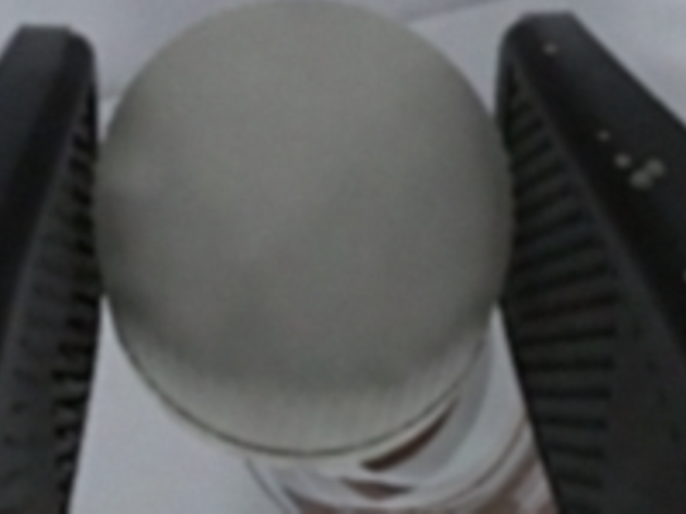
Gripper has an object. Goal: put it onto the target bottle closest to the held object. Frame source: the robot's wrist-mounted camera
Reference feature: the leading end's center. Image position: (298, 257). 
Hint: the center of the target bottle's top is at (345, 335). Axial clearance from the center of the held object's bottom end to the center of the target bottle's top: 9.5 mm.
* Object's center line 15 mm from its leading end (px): (302, 178)
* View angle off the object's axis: 22°
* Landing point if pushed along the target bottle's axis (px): (335, 273)
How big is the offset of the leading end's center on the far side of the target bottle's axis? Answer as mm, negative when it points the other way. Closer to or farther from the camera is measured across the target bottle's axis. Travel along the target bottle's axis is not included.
+2.5
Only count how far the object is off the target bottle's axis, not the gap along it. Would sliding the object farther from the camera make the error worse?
Yes
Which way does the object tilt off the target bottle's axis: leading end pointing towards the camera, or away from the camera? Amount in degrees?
Away, 15°
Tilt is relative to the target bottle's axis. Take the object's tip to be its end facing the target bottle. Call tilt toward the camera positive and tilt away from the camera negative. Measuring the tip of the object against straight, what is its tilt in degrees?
-15°
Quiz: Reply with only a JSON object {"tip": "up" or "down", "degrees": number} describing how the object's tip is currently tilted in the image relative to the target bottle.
{"tip": "down", "degrees": 20}
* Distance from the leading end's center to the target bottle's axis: 5.0 mm
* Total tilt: 25°
